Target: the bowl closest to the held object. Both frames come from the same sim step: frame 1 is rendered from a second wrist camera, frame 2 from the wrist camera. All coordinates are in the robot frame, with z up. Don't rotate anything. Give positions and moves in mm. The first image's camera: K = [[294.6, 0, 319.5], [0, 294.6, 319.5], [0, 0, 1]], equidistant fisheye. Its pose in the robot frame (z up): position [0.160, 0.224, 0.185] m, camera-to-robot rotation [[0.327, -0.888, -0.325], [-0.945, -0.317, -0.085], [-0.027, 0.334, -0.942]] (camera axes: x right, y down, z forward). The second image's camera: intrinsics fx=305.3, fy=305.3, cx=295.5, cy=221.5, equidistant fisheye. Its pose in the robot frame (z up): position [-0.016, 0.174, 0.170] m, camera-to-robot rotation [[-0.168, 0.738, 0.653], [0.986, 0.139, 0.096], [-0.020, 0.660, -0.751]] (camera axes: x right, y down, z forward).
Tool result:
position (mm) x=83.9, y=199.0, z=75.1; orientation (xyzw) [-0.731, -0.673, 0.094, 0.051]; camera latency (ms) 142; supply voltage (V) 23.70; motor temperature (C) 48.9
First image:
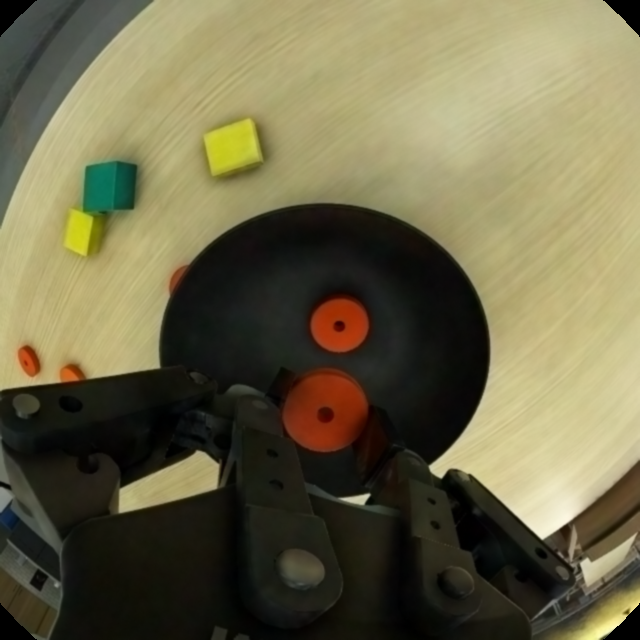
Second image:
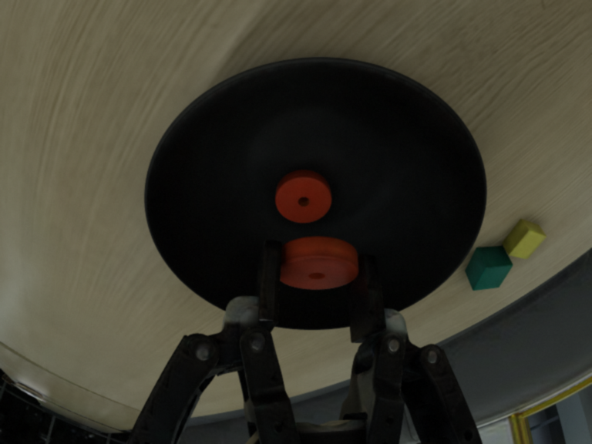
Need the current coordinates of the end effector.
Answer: x=83.9, y=199.0, z=75.1
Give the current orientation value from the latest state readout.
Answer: [-0.731, -0.673, 0.094, 0.051]
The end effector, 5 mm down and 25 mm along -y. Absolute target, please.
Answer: x=83.9, y=174.0, z=70.1
